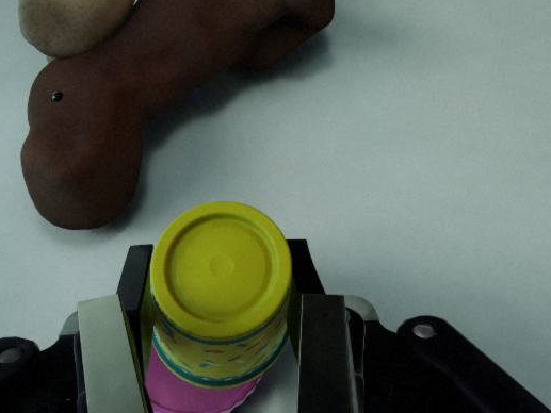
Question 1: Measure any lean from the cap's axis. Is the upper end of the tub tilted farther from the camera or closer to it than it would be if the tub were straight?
closer
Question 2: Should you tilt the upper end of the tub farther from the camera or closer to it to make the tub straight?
farther
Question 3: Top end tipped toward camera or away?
toward
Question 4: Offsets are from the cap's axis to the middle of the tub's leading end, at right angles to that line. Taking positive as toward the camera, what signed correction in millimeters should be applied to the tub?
+2 mm
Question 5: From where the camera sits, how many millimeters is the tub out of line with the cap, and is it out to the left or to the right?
9 mm, to the right
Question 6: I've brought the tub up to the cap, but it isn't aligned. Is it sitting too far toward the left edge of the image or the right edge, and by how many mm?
The right edge, 9 mm
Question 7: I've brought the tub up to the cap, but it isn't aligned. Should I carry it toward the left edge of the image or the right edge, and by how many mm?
The left edge, 9 mm
